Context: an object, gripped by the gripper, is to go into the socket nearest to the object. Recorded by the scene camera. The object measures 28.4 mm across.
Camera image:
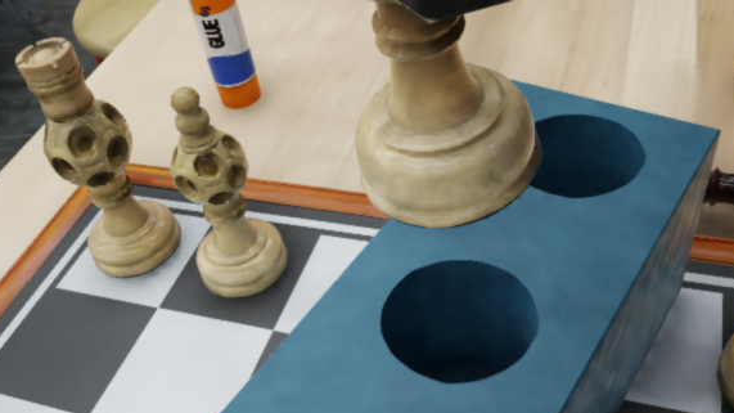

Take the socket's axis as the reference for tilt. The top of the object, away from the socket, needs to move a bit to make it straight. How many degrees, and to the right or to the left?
6° to the right

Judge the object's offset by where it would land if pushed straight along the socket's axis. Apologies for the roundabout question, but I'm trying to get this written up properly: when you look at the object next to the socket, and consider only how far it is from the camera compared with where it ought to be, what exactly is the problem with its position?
It's too far from the camera

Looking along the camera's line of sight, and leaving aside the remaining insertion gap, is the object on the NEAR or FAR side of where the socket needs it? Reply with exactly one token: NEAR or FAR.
FAR

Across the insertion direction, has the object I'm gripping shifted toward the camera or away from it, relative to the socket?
It has shifted away from the camera.

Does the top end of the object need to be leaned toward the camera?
No
